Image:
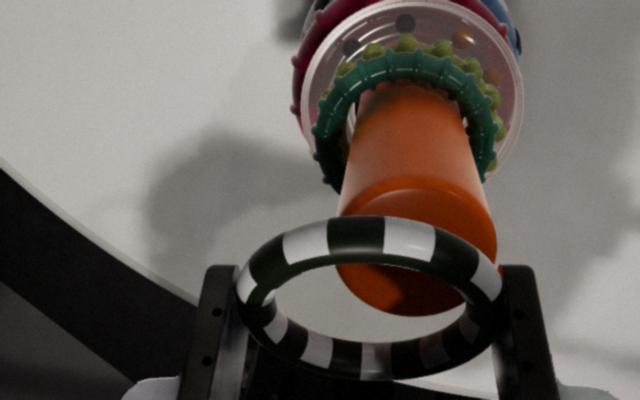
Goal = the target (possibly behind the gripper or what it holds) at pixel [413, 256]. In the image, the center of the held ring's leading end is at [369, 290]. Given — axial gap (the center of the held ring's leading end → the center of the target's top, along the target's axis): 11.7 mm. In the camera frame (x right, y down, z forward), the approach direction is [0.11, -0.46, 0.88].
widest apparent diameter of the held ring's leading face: 254 px
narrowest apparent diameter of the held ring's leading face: 140 px
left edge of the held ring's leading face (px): [246, 287]
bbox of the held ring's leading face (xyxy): [245, 210, 499, 350]
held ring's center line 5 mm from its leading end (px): [369, 309]
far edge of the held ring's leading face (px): [371, 350]
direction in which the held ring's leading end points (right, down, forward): [0.08, -0.75, 0.65]
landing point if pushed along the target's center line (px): [371, 262]

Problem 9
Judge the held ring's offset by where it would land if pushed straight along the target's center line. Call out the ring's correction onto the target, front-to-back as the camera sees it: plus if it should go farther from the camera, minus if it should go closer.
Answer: -2.1 mm

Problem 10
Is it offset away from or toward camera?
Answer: Away

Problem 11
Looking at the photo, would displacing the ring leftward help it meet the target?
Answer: No

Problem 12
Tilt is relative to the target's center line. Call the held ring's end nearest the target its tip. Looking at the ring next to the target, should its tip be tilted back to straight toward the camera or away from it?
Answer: Its tip should be tilted back away from the camera.
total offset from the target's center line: 10.4 mm
